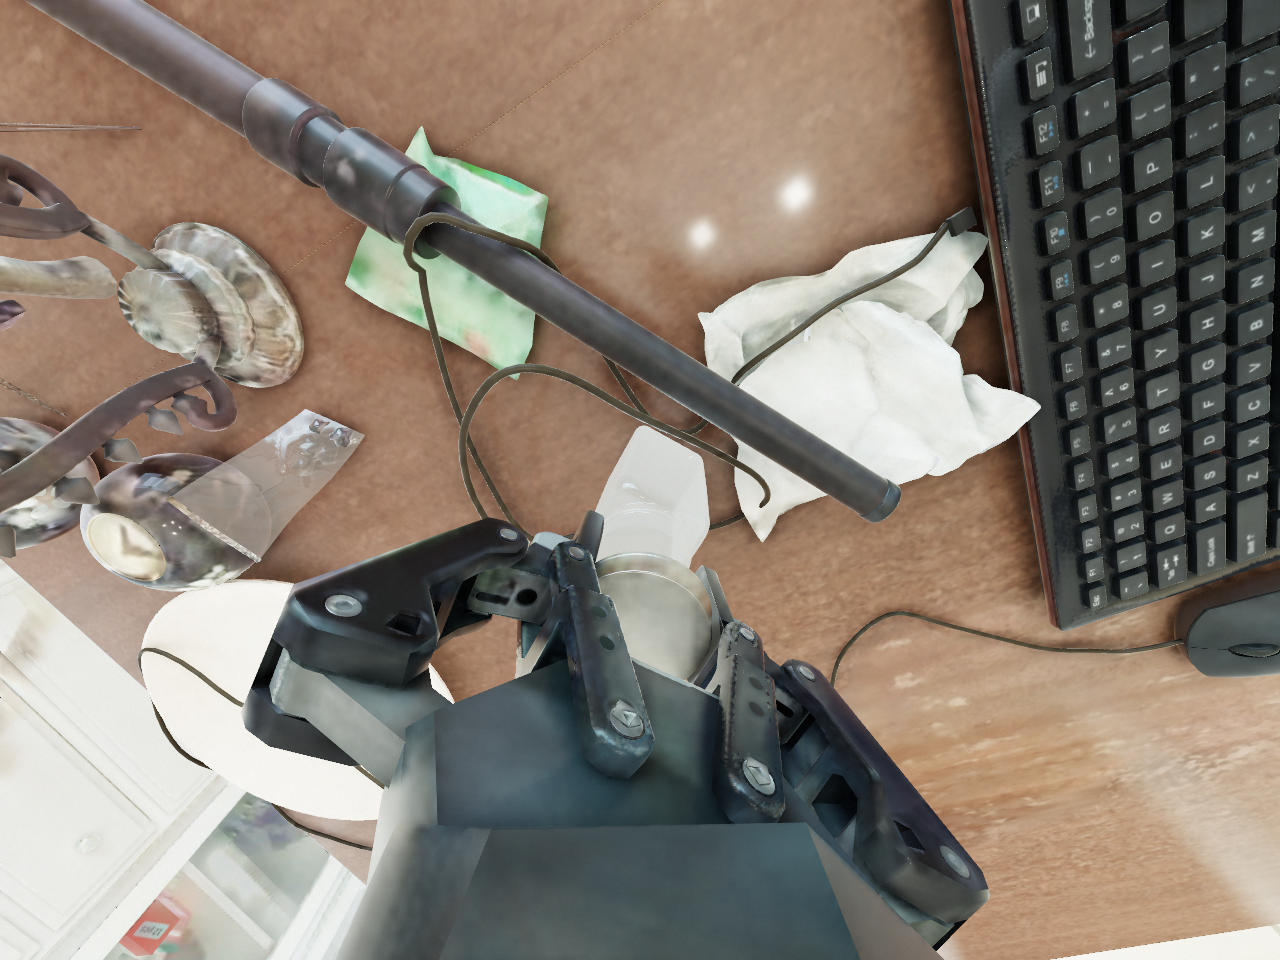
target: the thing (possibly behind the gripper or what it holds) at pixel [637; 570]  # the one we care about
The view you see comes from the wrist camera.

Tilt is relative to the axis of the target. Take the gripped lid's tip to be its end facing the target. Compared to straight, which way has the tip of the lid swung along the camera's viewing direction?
Away from the camera
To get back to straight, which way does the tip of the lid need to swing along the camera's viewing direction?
Toward the camera
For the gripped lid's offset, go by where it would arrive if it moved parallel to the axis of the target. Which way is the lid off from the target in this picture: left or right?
right
